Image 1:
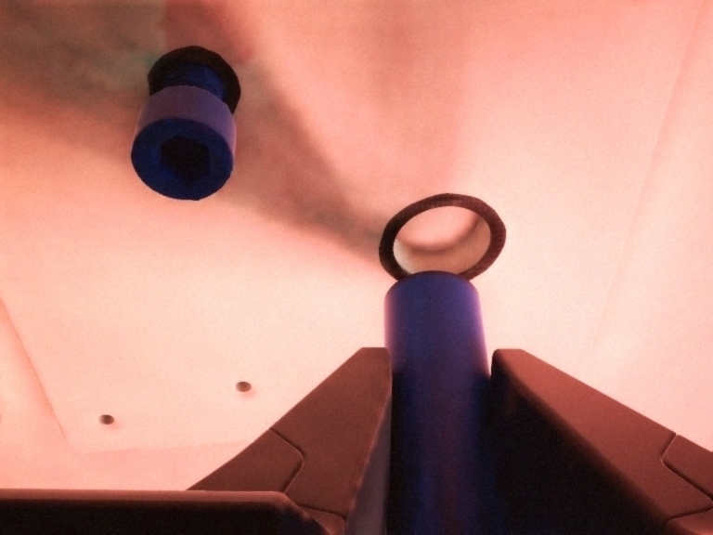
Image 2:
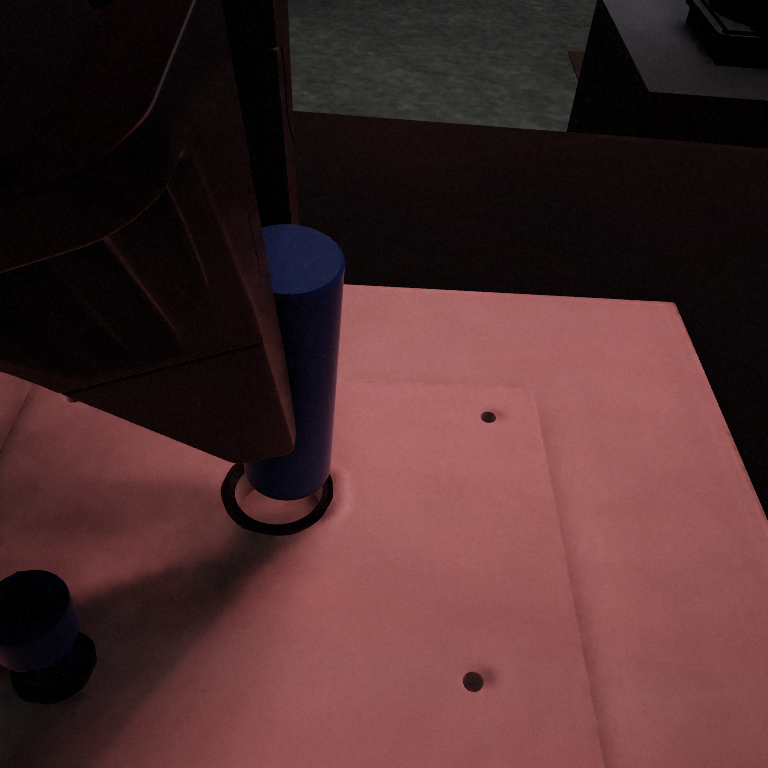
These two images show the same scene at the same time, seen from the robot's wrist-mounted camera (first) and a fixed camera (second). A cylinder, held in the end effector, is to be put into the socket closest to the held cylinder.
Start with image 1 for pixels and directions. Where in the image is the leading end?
(431, 302)
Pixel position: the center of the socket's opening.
(442, 245)
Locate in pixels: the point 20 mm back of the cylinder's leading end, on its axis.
(438, 403)
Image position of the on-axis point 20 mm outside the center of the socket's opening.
(463, 330)
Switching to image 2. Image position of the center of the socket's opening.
(278, 488)
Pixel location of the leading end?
(287, 465)
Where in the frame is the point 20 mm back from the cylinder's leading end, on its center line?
(287, 395)
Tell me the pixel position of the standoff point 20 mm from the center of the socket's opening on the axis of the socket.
(275, 418)
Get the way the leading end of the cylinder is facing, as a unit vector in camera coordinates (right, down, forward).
[-0.09, 0.66, 0.75]
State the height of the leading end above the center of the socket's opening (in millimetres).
11.2
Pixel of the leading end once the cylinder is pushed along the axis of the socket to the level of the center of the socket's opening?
(289, 503)
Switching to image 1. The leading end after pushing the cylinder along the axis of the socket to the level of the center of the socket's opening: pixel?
(421, 256)
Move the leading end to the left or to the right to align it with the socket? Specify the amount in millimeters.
4.0 mm right
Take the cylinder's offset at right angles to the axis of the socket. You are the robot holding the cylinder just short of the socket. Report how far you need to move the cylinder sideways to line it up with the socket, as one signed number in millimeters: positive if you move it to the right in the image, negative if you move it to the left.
+4.0 mm
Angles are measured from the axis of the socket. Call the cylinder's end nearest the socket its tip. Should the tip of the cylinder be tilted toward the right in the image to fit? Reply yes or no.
no
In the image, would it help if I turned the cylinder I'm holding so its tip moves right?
No
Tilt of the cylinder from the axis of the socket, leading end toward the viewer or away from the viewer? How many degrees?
1 degree toward
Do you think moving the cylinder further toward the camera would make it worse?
No
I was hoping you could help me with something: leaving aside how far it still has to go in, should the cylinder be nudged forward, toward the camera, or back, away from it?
forward
